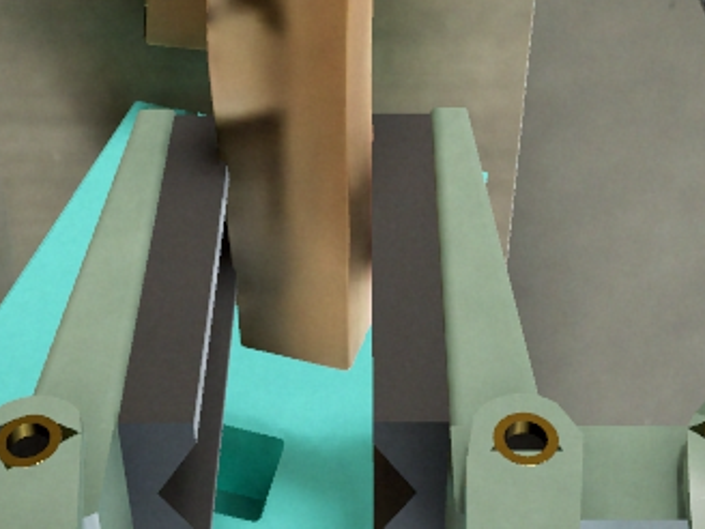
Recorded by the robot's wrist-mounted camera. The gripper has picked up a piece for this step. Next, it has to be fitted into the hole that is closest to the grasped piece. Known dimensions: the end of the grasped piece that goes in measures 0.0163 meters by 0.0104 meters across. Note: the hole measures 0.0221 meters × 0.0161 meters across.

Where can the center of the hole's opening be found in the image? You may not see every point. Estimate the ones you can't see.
(200, 461)

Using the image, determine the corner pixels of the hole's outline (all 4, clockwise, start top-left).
(146, 405), (288, 438), (258, 524), (106, 487)

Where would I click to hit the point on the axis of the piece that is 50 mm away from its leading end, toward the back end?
(294, 27)

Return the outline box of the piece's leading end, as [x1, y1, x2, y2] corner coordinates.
[237, 296, 376, 378]

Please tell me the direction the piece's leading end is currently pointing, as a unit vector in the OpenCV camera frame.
[0.01, 0.84, 0.54]

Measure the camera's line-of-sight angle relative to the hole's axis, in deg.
42.2 degrees

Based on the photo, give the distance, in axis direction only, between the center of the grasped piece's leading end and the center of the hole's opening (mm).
25.0 mm

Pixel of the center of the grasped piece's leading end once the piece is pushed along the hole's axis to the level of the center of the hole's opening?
(294, 465)

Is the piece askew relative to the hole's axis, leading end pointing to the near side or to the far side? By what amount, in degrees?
Far side, 2.9 degrees

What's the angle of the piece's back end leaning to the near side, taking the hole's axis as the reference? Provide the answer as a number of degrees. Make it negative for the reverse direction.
2.9

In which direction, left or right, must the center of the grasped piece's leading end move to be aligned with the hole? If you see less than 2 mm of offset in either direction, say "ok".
Left

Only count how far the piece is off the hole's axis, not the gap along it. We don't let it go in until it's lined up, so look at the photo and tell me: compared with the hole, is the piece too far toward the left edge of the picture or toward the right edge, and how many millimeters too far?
Toward the right edge, 13.5 mm

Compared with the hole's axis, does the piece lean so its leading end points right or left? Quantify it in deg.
Right, 5.9 degrees

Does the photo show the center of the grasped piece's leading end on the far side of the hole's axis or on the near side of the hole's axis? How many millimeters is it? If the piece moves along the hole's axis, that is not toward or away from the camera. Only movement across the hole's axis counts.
Far side, 0.3 mm

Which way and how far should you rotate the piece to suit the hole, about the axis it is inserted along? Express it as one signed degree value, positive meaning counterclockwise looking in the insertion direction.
+7.6°

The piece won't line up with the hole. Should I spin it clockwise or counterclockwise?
Spin it 7.6° counterclockwise.

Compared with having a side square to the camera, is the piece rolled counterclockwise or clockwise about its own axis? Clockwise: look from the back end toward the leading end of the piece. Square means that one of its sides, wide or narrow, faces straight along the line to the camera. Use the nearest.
Clockwise

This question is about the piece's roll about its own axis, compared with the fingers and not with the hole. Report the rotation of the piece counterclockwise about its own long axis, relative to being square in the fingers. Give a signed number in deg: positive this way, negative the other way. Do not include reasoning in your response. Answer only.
-19.7

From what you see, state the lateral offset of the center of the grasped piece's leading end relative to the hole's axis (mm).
13.5 mm
